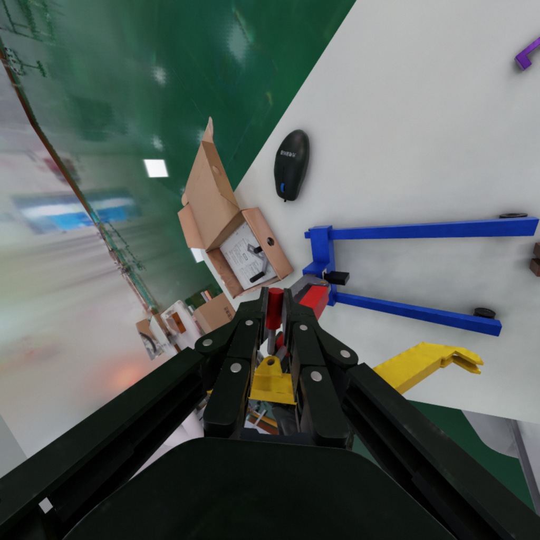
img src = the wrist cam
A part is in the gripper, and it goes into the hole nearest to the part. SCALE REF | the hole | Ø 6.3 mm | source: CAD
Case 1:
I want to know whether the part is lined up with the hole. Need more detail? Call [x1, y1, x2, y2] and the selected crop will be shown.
[220, 310, 320, 410]
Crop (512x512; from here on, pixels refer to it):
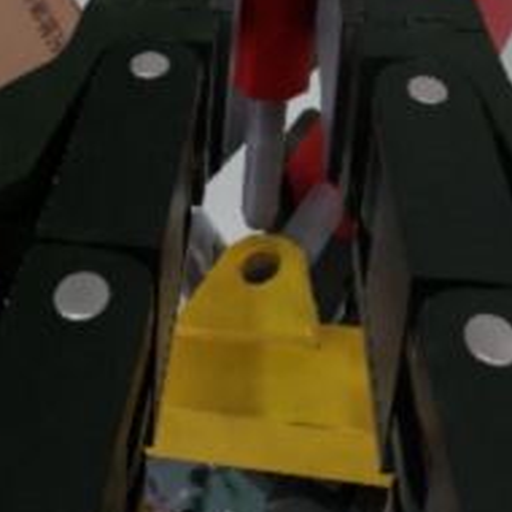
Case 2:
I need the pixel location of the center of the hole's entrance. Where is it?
[258, 265]
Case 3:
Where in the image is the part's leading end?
[258, 221]
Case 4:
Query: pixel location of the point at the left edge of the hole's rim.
[239, 271]
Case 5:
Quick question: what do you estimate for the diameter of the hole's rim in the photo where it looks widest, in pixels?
38
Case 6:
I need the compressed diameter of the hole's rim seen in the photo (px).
31
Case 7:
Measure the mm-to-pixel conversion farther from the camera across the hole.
4.8
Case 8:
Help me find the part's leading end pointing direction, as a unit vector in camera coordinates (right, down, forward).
[-0.07, 0.96, 0.26]
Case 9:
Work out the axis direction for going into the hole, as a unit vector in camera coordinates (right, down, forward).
[0.18, 0.92, 0.34]
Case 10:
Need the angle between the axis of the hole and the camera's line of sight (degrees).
43
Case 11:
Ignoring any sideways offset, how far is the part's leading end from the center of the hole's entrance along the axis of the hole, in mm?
11.5 mm
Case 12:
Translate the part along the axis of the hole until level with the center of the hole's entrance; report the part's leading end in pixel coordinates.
[271, 273]
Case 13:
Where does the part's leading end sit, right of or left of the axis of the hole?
right
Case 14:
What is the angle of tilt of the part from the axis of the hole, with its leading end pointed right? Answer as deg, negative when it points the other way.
-15
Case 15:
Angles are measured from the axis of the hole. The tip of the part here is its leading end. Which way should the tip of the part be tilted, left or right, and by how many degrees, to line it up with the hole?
Right, 15 degrees
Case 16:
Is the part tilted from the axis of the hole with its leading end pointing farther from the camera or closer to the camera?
closer
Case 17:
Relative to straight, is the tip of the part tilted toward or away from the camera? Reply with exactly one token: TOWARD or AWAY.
TOWARD
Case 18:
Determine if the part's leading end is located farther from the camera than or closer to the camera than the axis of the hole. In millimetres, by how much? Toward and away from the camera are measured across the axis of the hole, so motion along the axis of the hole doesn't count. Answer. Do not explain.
2.4 mm closer
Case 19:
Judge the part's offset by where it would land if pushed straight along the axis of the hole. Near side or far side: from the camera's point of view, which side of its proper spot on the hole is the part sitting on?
Near side
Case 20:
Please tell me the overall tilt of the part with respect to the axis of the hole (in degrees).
16
